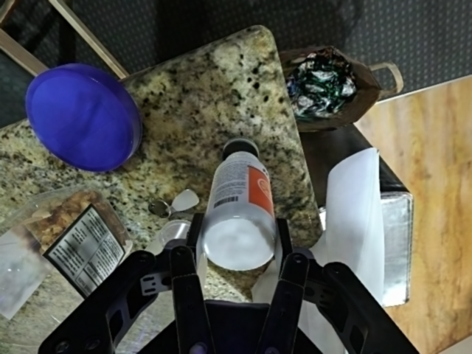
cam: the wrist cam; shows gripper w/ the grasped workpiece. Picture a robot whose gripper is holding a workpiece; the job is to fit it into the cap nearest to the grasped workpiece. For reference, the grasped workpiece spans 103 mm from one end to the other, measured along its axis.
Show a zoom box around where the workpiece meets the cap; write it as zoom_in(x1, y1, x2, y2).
zoom_in(140, 100, 320, 280)
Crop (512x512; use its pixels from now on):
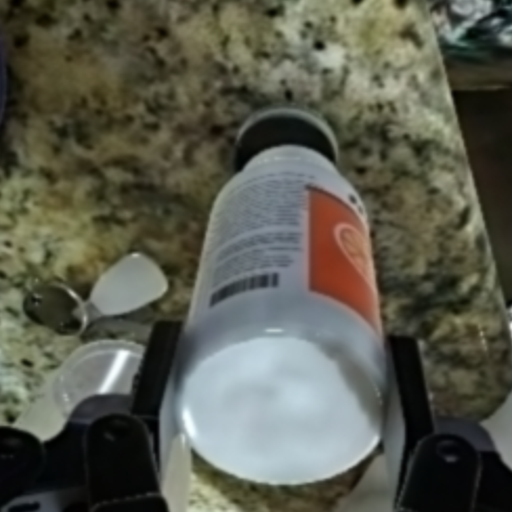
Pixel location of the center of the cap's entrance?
(284, 164)
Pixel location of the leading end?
(289, 193)
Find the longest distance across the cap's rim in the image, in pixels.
98
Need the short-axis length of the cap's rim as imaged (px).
86
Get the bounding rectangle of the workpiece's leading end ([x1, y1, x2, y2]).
[236, 145, 343, 238]
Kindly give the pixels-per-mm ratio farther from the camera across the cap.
2.3
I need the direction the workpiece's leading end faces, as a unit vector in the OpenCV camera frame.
[0.04, -0.51, 0.86]
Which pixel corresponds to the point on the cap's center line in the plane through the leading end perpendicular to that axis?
(277, 202)
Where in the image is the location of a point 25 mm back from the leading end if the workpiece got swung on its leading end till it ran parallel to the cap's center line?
(283, 232)
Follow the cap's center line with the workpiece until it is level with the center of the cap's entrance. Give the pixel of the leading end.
(295, 156)
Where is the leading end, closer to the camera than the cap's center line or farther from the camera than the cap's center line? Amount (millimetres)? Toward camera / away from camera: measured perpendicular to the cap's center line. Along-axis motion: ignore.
4.0 mm closer
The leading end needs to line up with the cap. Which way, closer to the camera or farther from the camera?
Farther
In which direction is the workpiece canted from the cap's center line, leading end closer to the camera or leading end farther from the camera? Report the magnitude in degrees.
1° farther
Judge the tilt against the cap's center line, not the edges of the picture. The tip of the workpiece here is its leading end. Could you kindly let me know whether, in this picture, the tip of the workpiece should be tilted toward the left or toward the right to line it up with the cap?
The tip should be tilted toward the right.
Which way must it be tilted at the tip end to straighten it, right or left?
right
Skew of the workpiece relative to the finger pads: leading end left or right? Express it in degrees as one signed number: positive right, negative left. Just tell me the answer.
0
